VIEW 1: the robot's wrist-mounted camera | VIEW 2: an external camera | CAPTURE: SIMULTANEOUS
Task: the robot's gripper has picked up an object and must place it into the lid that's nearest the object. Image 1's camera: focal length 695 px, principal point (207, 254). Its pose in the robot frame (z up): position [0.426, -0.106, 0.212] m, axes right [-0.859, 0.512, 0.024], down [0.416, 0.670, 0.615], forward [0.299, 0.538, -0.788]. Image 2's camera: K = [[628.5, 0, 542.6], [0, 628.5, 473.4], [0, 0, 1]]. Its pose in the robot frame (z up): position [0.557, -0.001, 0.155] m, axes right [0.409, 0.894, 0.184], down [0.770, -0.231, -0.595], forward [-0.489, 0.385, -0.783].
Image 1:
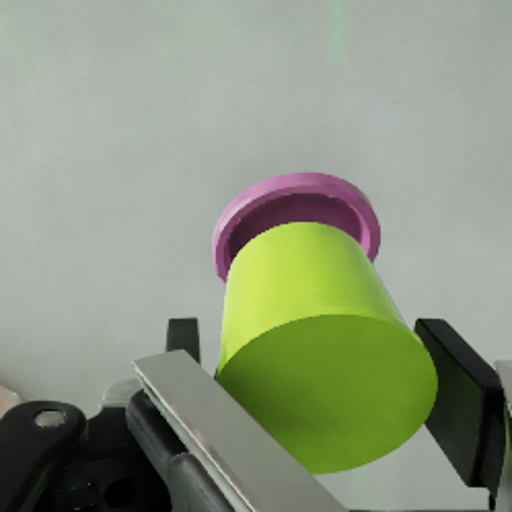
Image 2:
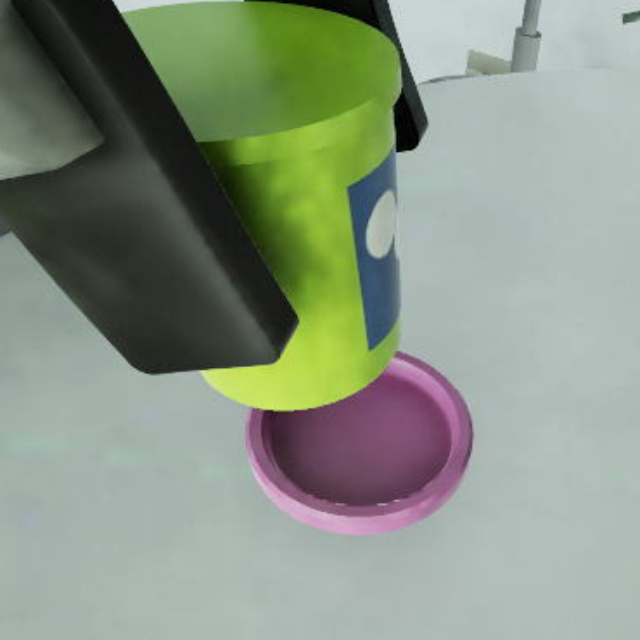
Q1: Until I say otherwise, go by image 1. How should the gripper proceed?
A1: Tilt the object's back end 3° left and 6° away from the camera, pivoting on its leading end. Shift the object 1.1 mm right and 9.3 mm away from the camera. Then slide it straight in.
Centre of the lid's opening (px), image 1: (296, 250)
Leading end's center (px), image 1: (297, 278)
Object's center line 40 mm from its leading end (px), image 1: (326, 378)
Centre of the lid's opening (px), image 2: (362, 422)
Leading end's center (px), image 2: (304, 341)
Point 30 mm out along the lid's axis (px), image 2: (355, 313)
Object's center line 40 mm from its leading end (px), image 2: (237, 107)
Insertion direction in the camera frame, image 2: [-0.18, 0.59, 0.78]
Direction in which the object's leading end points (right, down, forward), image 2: [-0.07, 0.63, 0.77]
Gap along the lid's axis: 23.7 mm
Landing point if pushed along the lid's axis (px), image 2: (316, 425)
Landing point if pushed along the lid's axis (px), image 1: (287, 226)
